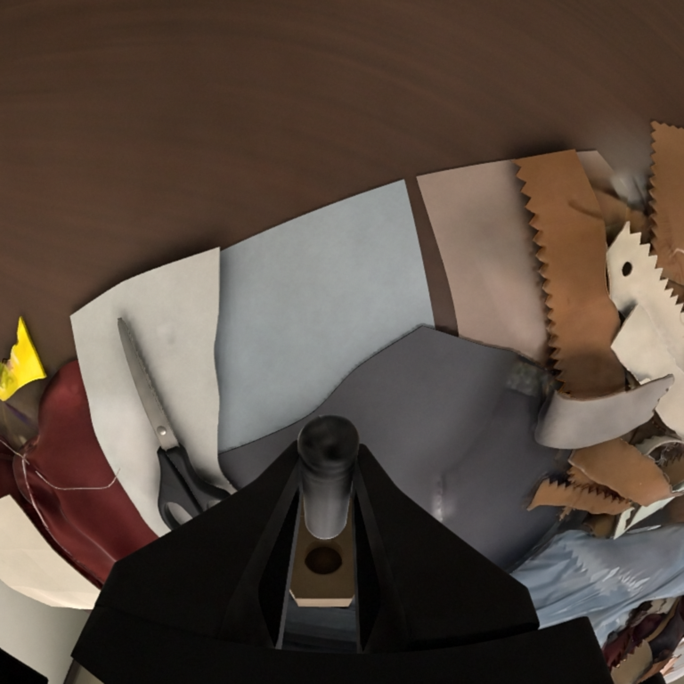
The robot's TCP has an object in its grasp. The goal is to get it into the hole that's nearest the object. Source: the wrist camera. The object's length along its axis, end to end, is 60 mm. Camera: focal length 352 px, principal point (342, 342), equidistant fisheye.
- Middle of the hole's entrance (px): (323, 556)
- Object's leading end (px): (325, 524)
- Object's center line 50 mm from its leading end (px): (326, 453)
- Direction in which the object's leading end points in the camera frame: [-0.05, 0.81, 0.58]
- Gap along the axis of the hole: 31.5 mm
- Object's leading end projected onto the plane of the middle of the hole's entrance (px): (323, 547)
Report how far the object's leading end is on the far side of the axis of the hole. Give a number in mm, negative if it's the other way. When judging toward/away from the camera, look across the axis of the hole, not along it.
4.7
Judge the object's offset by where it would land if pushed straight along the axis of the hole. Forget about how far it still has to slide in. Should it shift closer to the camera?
Yes
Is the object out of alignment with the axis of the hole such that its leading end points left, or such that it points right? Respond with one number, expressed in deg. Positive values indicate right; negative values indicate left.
1
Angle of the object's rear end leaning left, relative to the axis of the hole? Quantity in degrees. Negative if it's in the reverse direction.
1
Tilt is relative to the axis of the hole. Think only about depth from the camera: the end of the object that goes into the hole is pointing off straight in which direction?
Toward the camera
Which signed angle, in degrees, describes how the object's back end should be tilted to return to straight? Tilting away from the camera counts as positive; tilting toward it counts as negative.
-4°
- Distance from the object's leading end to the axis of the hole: 4.7 mm
